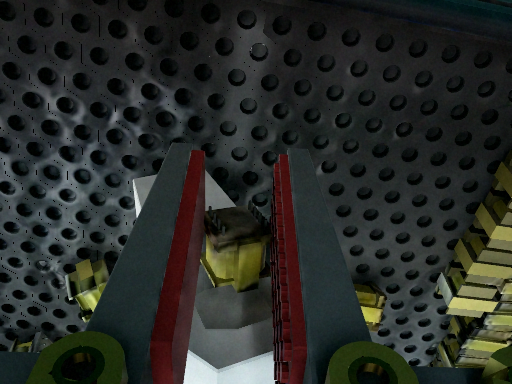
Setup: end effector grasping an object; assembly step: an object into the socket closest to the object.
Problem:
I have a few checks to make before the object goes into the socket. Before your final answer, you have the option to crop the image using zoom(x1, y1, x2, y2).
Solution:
zoom(150, 164, 370, 384)
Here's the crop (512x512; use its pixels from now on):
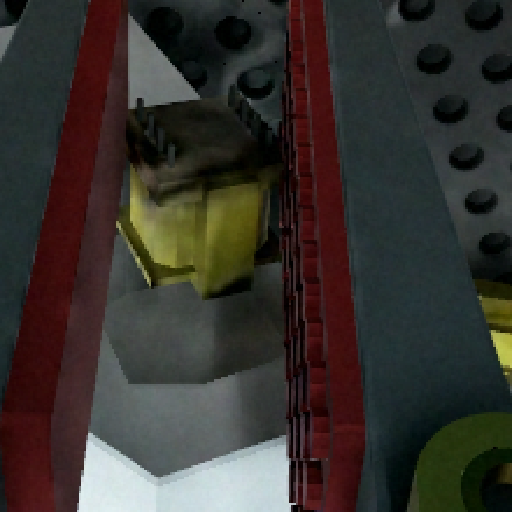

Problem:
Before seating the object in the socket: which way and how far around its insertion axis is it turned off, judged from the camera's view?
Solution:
clockwise 1.7°

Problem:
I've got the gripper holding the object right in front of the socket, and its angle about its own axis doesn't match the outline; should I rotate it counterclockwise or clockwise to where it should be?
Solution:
Rotate it 1.7° counterclockwise.

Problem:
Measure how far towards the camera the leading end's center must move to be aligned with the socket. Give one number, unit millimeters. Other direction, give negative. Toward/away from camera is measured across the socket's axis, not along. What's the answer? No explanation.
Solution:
5.4

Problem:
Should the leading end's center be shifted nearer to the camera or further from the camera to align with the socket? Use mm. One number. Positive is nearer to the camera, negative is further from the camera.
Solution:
5.4

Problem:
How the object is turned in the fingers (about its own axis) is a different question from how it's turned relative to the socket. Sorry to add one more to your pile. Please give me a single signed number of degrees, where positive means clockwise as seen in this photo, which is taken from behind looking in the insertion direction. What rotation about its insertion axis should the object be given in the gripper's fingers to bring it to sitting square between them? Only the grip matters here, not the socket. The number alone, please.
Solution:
22.5

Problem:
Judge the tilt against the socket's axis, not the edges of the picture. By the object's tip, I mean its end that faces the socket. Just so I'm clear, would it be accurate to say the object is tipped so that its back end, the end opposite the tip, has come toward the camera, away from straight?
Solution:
No

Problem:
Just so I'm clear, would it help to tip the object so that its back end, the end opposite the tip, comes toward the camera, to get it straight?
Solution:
Yes

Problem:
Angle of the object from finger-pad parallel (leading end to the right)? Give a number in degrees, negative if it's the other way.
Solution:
-0.4
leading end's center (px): [197, 247]
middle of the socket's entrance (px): [194, 292]
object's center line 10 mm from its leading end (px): [200, 168]
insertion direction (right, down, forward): [-0.05, 0.82, 0.57]
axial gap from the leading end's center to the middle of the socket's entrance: 1.3 mm
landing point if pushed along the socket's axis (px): [196, 256]
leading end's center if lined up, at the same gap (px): [194, 283]
